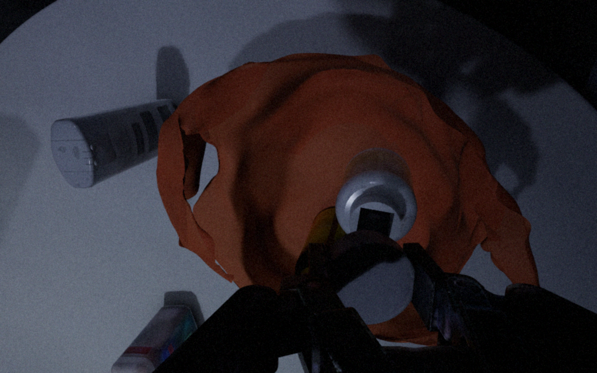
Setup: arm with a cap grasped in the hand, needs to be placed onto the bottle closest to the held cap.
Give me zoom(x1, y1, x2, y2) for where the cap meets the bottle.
zoom(280, 140, 500, 360)
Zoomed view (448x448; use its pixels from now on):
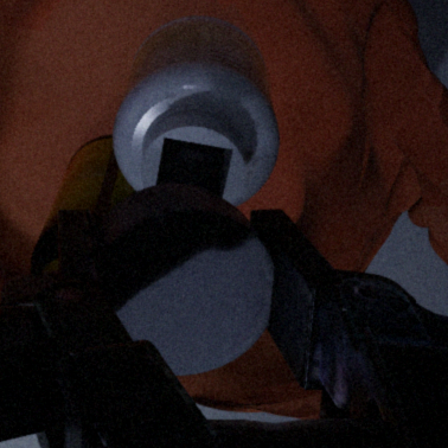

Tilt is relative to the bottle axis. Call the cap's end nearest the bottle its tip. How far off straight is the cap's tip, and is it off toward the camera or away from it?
4.0°, away from the camera

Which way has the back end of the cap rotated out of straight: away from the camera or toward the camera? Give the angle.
Toward the camera, 4.0°

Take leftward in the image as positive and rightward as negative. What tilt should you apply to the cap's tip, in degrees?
-13.0°

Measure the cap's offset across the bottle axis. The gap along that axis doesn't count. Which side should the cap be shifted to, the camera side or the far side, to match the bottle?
The far side, 9.7 mm.

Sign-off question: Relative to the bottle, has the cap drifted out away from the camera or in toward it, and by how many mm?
In toward the camera, 9.7 mm

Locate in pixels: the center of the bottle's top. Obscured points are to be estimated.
(192, 173)

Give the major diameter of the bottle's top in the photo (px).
106 px

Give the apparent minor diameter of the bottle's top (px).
92 px

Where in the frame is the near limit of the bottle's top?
(195, 125)

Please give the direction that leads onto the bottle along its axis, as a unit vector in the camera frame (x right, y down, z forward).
[0.22, -0.35, 0.91]

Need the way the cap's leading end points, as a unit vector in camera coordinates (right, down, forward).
[-0.01, -0.29, 0.96]

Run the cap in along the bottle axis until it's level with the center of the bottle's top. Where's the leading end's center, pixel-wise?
(179, 144)
